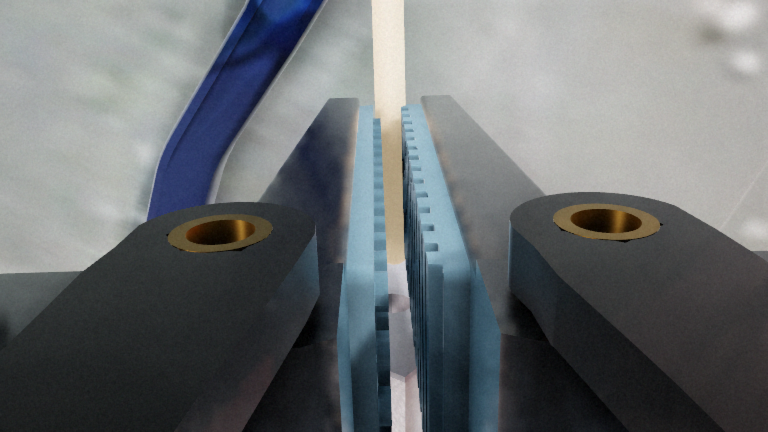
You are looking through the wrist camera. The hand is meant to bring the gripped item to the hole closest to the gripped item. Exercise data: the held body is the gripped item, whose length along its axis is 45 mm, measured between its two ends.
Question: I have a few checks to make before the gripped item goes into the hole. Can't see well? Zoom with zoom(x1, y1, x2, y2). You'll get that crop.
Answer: zoom(230, 40, 560, 370)
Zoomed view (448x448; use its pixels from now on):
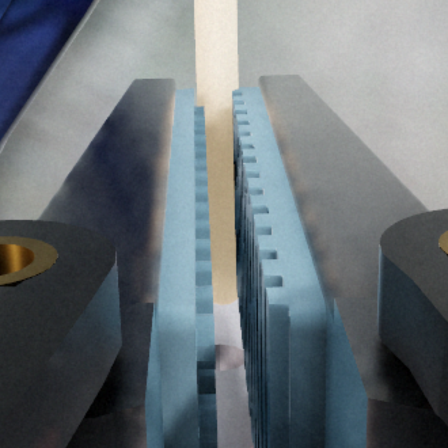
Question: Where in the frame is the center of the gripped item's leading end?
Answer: x=223, y=300
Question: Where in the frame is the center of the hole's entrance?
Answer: x=220, y=357
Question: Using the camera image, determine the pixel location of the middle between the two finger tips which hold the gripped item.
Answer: x=220, y=188
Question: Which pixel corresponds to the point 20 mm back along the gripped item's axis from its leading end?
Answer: x=218, y=130
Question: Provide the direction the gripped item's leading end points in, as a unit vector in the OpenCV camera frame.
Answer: [0.03, 0.95, 0.30]
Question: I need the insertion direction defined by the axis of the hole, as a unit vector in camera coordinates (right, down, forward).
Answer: [0.01, 0.93, 0.36]
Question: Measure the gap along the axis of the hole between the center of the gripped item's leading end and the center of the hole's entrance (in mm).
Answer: 8.8
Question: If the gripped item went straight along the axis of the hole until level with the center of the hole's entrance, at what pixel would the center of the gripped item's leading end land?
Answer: x=223, y=367
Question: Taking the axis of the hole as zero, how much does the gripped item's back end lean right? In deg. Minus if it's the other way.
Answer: -1
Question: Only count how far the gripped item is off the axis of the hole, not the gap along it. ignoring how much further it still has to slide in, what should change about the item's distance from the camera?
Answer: make it farther
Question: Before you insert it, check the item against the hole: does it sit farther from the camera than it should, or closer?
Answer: Closer
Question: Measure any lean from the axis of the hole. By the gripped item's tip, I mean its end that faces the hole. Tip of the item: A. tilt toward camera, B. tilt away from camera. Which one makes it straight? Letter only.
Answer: B
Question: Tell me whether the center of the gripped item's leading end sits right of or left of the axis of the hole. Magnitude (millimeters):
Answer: 0.4 mm right
